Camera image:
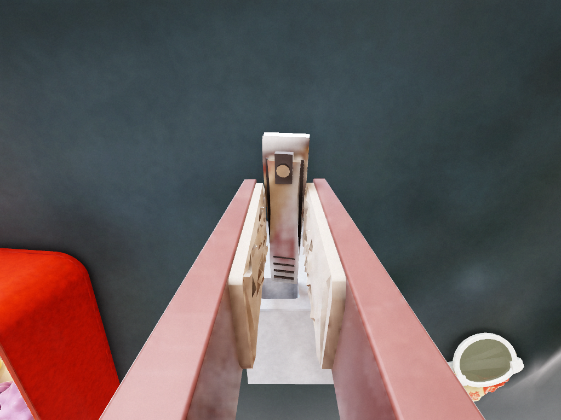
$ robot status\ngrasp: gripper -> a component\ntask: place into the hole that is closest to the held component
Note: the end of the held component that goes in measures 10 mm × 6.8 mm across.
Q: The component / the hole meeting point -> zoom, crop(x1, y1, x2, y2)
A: crop(240, 190, 390, 340)
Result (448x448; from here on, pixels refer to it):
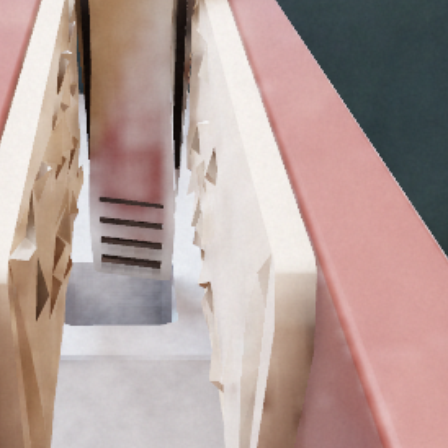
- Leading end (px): [135, 262]
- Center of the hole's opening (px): [116, 291]
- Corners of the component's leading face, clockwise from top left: [102, 239], [174, 247], [169, 286], [94, 277]
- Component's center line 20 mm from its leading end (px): [135, 148]
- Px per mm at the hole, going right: 7.7
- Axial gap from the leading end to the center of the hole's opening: 4.4 mm
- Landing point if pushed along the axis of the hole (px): [135, 290]
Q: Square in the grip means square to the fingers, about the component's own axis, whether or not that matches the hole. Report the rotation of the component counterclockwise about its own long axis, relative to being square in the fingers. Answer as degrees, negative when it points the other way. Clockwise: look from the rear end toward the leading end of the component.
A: -9
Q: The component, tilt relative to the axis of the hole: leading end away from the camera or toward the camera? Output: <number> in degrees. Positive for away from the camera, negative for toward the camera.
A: 15
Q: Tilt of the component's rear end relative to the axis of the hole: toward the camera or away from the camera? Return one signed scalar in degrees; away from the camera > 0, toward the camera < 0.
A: -15
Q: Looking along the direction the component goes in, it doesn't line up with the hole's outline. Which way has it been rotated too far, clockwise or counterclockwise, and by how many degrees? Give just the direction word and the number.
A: clockwise 8
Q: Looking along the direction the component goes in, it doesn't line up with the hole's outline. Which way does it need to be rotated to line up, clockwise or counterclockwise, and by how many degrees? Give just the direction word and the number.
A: counterclockwise 8
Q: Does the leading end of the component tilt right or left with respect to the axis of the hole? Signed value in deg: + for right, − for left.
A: 0
